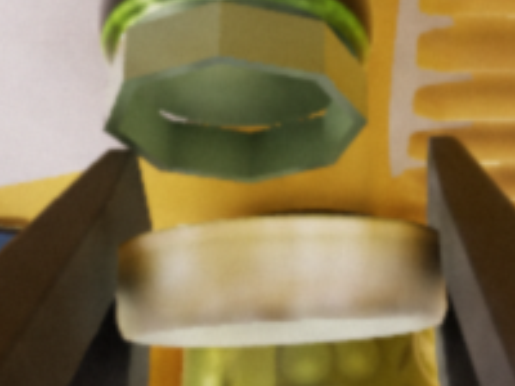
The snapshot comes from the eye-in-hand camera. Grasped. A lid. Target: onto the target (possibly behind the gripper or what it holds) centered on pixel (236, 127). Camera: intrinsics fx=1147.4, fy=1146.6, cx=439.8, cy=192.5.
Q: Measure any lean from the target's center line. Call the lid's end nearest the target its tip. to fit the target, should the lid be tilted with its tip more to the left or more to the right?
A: right
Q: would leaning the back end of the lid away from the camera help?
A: no
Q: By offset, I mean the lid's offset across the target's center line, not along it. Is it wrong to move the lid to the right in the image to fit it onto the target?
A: Yes
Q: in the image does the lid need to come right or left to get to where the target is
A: left
